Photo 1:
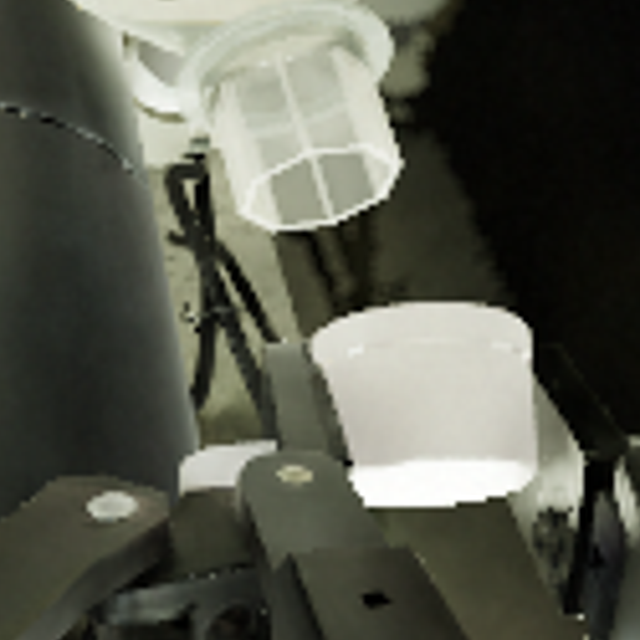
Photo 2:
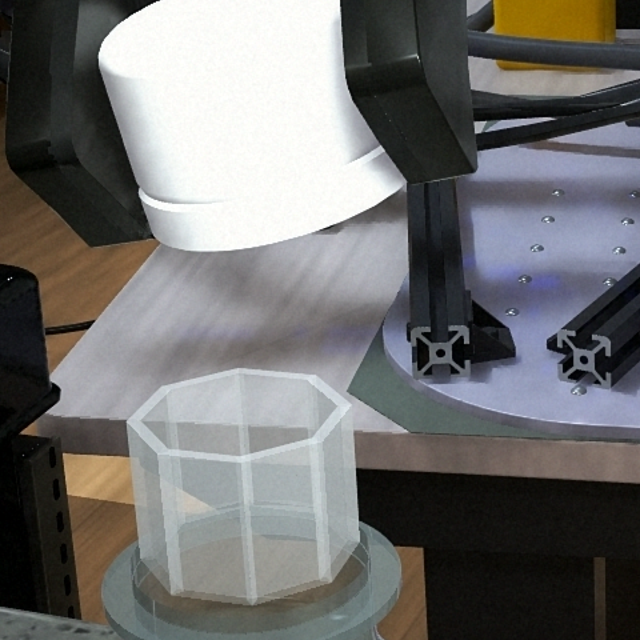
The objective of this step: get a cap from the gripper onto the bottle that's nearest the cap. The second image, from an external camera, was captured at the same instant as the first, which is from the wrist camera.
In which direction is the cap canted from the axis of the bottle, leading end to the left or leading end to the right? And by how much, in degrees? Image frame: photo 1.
Right, 13°
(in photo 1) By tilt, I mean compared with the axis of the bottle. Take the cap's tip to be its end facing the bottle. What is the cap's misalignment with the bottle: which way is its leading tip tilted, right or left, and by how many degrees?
Right, 13 degrees
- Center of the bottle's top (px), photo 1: (320, 189)
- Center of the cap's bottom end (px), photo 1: (419, 339)
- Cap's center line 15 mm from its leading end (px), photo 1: (426, 449)
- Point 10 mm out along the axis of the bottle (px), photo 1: (339, 252)
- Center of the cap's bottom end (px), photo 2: (289, 188)
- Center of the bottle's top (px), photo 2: (239, 412)
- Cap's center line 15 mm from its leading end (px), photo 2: (245, 52)
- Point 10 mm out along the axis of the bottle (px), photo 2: (232, 326)
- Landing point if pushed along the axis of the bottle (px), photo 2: (303, 411)
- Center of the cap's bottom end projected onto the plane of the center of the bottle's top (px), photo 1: (367, 177)
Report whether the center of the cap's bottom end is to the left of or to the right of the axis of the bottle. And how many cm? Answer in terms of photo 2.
Right, 0.7 cm
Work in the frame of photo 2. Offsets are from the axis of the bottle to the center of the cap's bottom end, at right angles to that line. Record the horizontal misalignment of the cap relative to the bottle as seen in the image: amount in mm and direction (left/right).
7 mm right
